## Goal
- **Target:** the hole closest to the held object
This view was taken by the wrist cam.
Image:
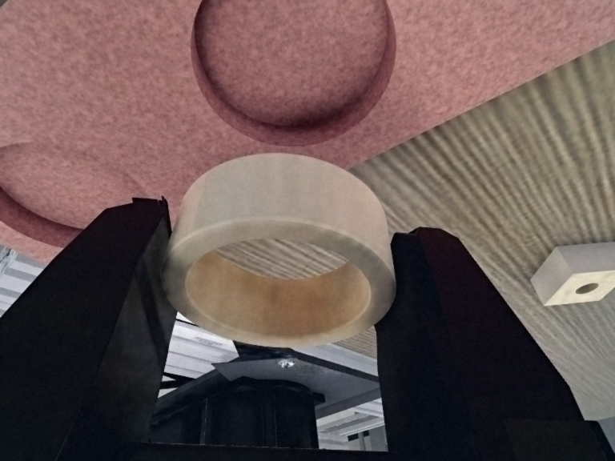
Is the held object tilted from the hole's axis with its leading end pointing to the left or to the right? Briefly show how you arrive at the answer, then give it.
Leading end at (284, 232)
10 mm back along its center line: (281, 274)
If it were straight, that would be at (287, 275)
The difference has a component of 6.0 px to the left
At about 5.48 px/mm, that's 6.0 / 5.48 = 1.1 mm
Its tail end leans asin(1.1 / 10) = 6° that way, so its leading end points to the right
Answer: Right
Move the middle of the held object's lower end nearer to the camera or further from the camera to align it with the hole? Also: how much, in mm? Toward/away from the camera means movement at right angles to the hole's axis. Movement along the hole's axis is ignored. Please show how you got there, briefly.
Leading end at (284, 232), hole at (295, 65)
Gap along the axis ≈ 33.4 mm
Pushed straight in, it lands at (276, 130)
Its miss has a component of 61.7 px further from the camera
Scale that way ≈ 3.76 px/mm
Offset = 61.7 / 3.76 = 16.4 mm
Answer: 16.4 mm nearer
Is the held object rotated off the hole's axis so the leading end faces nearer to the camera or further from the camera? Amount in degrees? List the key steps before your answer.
Leading end at (284, 232)
10 mm back along its center line: (281, 274)
If it were straight, that would be at (287, 275)
The difference has a component of 1.2 px nearer to the camera
At about 2.98 px/mm, that's 1.2 / 2.98 = 0.4 mm
Its tail end leans asin(0.4 / 10) = 2° that way, so its leading end points further from the camera
Answer: 2° further
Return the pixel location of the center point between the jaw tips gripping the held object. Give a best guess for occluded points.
(282, 247)
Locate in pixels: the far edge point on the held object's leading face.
(292, 288)
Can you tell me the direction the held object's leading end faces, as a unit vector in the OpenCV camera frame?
[0.02, -0.75, 0.66]
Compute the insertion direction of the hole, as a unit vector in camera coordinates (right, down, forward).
[-0.10, -0.77, 0.63]
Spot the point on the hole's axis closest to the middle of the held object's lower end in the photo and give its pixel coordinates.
(311, 168)
